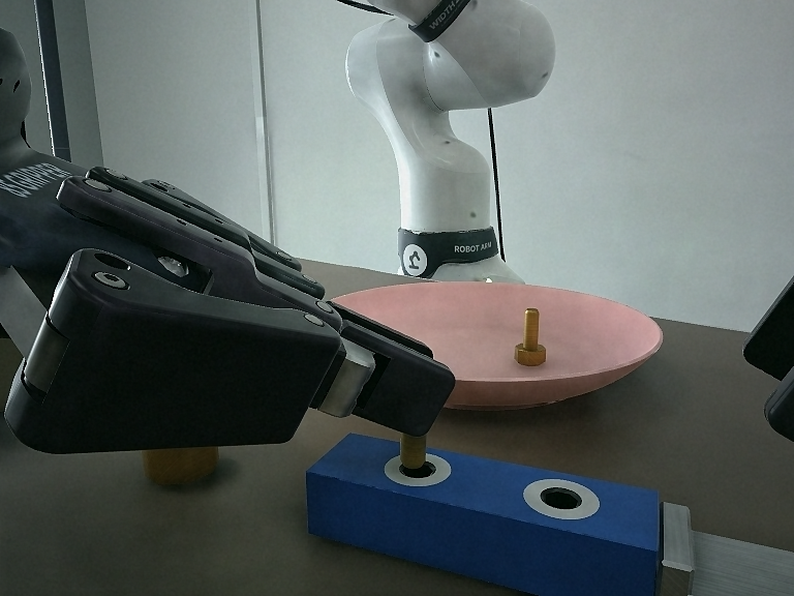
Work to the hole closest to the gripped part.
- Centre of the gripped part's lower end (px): (412, 464)
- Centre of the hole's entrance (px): (417, 468)
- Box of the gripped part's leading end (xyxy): [400, 457, 424, 470]
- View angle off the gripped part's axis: 58°
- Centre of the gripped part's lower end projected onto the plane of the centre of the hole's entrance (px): (412, 469)
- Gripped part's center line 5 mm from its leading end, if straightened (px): (412, 449)
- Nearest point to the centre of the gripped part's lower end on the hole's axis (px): (417, 462)
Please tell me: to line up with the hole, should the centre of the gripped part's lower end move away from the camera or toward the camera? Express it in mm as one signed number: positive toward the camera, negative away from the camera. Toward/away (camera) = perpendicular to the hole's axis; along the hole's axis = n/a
-0.8
